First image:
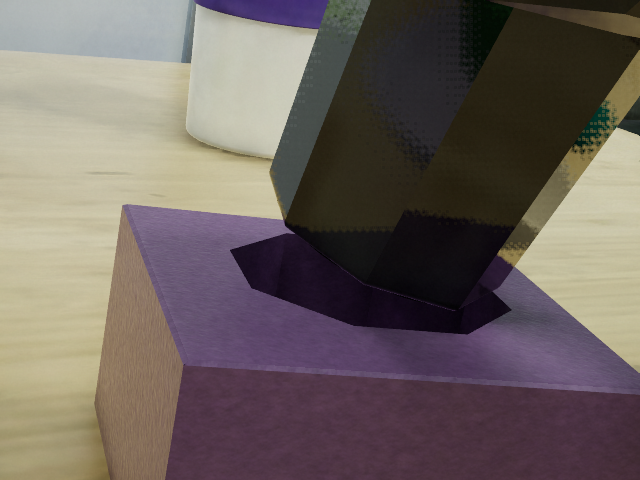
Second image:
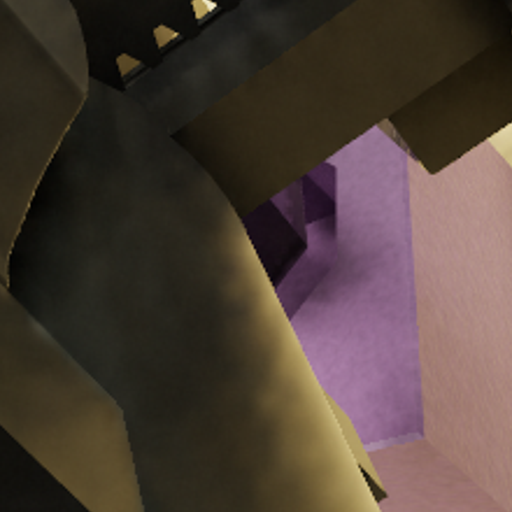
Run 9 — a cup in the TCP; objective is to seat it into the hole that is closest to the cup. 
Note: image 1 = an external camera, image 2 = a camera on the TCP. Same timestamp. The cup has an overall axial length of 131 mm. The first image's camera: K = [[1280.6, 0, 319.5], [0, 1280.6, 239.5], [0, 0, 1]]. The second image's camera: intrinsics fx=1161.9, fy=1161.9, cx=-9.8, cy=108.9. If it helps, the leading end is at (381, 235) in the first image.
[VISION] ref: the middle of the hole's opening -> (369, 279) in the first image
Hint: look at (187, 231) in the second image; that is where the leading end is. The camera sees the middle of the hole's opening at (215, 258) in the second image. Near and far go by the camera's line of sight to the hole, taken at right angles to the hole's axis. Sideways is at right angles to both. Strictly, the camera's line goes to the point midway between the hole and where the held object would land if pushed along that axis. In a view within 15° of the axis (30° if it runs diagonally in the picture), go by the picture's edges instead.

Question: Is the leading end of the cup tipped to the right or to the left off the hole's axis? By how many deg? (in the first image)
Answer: left, 15°
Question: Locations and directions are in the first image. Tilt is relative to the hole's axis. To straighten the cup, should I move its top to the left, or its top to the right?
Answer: Top to the left
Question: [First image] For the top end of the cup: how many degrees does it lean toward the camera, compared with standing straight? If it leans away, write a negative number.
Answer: +9°
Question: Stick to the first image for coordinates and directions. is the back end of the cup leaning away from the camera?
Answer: no
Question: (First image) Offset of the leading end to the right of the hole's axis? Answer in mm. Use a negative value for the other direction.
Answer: 0.6
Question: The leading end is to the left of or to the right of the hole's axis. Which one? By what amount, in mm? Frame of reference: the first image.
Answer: right, 0.6 mm
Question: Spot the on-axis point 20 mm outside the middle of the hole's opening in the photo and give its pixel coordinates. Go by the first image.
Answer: (387, 189)
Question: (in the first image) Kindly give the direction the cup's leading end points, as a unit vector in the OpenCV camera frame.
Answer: [-0.41, 0.81, 0.41]
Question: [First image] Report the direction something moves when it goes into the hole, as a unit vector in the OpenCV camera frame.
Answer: [-0.18, 0.94, 0.28]
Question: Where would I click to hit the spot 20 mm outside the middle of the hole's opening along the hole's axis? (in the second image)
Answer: (153, 204)
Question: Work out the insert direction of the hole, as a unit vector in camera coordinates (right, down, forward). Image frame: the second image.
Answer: [0.69, 0.59, 0.41]
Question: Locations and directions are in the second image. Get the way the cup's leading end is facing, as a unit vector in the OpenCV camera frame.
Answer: [0.57, 0.48, 0.67]
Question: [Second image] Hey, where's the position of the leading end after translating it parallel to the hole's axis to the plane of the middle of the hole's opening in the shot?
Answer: (217, 258)
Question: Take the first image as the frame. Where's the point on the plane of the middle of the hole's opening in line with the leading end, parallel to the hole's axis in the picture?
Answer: (372, 280)
